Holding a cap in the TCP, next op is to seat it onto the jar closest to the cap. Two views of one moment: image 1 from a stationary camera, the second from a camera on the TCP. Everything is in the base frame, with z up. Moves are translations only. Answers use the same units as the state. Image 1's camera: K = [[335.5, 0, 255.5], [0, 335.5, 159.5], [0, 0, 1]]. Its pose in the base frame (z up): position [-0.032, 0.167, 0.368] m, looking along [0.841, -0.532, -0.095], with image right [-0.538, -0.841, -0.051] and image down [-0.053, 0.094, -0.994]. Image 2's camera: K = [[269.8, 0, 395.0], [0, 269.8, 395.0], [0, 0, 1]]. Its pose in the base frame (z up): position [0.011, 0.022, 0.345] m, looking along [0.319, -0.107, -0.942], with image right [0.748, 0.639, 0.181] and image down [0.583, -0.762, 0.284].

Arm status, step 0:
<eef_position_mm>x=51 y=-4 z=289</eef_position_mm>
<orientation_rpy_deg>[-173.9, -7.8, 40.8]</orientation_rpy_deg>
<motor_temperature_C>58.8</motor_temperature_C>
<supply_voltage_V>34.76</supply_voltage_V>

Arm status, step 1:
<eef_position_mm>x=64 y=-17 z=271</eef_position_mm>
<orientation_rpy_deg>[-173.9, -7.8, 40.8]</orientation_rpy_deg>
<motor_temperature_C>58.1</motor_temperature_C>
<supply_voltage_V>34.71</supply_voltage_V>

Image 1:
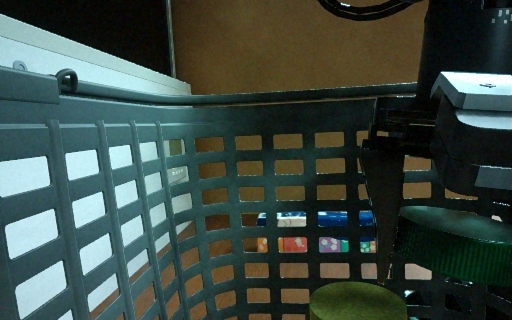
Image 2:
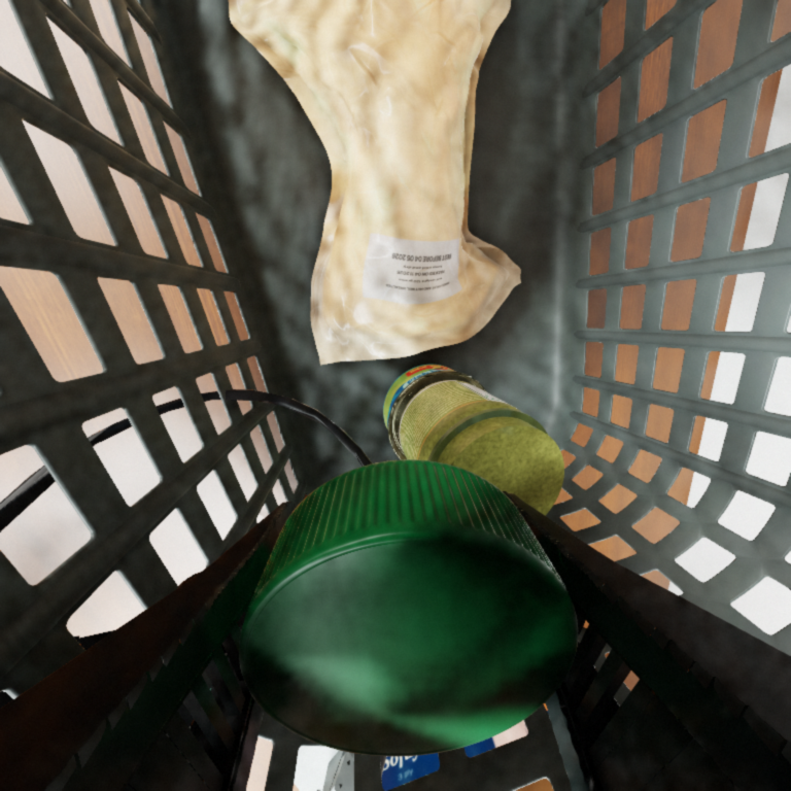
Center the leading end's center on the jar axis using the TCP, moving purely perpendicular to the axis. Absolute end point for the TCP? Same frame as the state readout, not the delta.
x=109 y=11 z=271
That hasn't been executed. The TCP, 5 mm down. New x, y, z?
x=64 y=-17 z=266
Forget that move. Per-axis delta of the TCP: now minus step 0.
x=13 y=-13 z=-18
